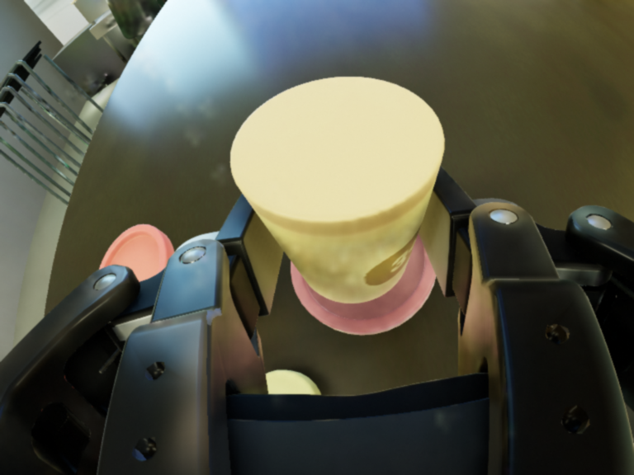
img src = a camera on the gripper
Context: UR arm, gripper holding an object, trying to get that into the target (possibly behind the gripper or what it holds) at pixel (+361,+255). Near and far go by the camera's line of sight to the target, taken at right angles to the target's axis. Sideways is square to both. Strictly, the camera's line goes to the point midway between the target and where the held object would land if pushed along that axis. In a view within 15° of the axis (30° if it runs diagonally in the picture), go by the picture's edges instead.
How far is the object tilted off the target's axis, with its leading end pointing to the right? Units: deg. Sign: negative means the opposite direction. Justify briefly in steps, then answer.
Leading end at (352, 251)
50 mm back along its center line: (335, 138)
If it were straight, that would be at (305, 160)
The difference has a component of 36.8 px to the right
At about 4.72 px/mm, that's 36.8 / 4.72 = 7.8 mm
Its upper end leans asin(7.8 / 50) = 9° that way, so its leading end points to the left
So: -9

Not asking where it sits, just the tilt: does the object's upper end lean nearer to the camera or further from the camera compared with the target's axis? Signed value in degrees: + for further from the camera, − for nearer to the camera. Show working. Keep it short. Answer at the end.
If it were straight, the object would be seen about 25° from end-on
It's seen about 29° from end-on
Its upper end leans 29 - 25 = 4° further from the camera, so its leading end points nearer to the camera
So: 4

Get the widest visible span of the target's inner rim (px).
127

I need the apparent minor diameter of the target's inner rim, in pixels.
116

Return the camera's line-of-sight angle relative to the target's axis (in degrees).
24

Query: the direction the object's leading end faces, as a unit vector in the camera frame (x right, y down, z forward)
[0.17, 0.52, 0.84]

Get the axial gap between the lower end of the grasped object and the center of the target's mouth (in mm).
5.8

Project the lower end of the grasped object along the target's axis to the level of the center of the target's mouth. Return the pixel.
(356, 258)

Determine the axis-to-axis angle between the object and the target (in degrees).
9
